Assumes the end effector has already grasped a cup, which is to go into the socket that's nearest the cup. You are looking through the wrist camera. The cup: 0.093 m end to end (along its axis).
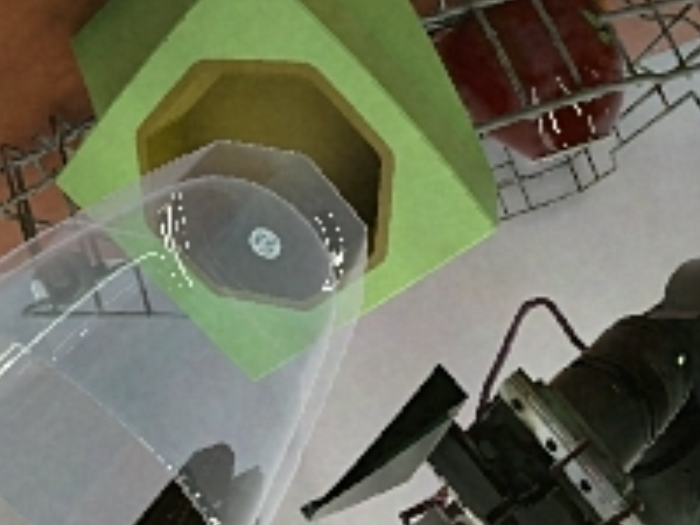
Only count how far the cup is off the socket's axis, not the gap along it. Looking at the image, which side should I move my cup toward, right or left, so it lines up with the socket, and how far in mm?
Left, 7.7 mm
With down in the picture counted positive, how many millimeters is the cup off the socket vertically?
9.3 mm
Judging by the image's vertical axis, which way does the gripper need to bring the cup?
Up
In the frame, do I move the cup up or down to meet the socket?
up
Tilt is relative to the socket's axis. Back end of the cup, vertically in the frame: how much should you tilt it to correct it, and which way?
7°, up
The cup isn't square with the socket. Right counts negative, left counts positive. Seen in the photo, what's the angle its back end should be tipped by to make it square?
-8°
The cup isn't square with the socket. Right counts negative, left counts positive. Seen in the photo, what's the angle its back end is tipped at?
8°
